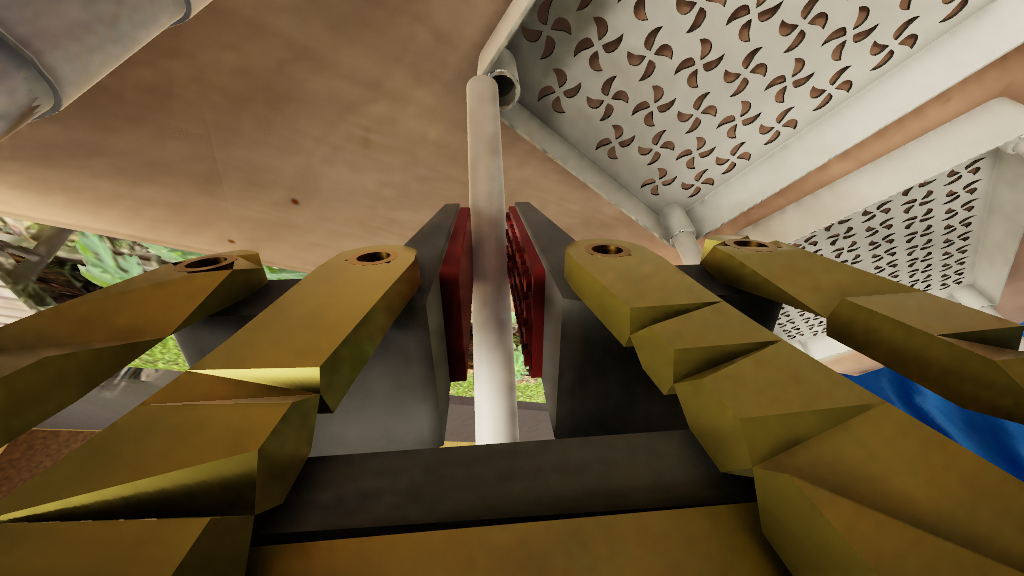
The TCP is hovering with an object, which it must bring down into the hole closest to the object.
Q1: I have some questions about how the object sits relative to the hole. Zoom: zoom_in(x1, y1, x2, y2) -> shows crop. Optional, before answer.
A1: zoom_in(410, 30, 570, 190)
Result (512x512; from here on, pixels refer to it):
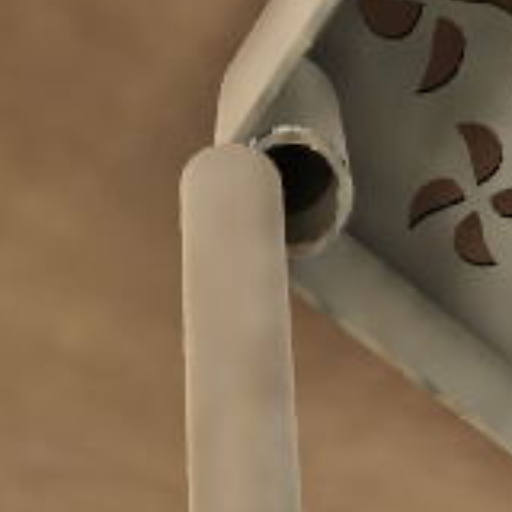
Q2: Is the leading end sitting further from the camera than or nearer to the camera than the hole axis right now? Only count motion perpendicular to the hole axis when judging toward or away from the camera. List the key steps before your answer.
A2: Leading end at (231, 185), hole at (290, 197)
Gap along the axis ≈ 7.6 mm
Pushed straight in, it lands at (230, 158)
Its miss has a component of 41.8 px nearer to the camera
Scale that way ≈ 8.47 px/mm
Offset = 41.8 / 8.47 = 4.9 mm
=> Nearer
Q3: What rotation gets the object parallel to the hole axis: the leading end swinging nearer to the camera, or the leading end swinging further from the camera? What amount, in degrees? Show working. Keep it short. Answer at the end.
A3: Leading end at (231, 185)
30 mm back along its center line: (240, 394)
If it were straight, that would be at (234, 316)
The difference has a component of 87.1 px further from the camera
At about 8.67 px/mm, that's 87.1 / 8.67 = 10.0 mm
Its tail end leans asin(10.0 / 30) = 19° that way, so its leading end points nearer to the camera
=> Further, 19°
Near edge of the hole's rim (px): (288, 144)
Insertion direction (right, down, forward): [-0.06, -0.81, 0.59]
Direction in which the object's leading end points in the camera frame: [-0.06, -0.96, 0.29]
